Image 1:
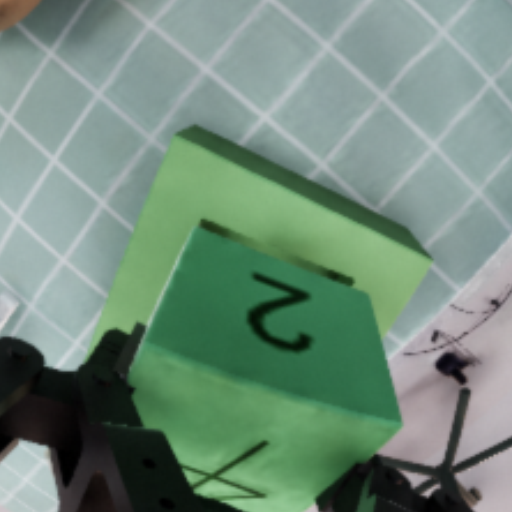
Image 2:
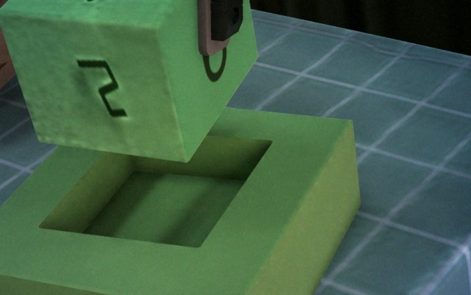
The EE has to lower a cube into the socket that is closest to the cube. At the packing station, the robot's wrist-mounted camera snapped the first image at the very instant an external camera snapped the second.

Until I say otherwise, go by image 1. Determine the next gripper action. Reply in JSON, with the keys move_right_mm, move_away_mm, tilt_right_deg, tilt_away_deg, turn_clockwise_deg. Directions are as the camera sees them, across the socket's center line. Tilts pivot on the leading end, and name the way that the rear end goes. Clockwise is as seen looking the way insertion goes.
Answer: {"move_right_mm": -0.4, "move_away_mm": 13.5, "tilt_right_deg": -1, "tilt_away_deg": -7, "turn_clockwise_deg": -1}
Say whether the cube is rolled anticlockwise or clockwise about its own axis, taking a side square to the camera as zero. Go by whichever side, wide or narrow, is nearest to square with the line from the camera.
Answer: clockwise
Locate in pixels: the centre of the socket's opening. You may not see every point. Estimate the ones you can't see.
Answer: [243, 318]
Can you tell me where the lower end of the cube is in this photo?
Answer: [242, 331]
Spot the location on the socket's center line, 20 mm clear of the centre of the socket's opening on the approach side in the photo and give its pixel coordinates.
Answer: [239, 341]
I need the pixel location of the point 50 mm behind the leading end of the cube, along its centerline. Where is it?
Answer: [227, 432]
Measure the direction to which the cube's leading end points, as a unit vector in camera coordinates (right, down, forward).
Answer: [0.06, -0.33, 0.94]
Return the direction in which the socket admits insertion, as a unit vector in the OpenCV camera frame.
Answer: [0.05, -0.21, 0.98]
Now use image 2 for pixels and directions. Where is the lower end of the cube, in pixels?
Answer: [151, 99]
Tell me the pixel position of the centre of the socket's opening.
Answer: [159, 182]
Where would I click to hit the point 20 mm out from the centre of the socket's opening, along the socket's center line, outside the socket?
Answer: [150, 143]
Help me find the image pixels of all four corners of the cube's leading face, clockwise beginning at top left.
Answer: [122, 39], [259, 57], [185, 169], [37, 143]
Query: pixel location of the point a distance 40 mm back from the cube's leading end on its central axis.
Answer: [132, 19]
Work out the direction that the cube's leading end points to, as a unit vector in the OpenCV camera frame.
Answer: [0.14, 0.76, 0.63]
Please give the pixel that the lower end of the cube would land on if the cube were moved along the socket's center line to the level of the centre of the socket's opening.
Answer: [165, 164]
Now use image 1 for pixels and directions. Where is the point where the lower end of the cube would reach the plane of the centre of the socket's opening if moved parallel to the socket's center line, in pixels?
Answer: [248, 292]
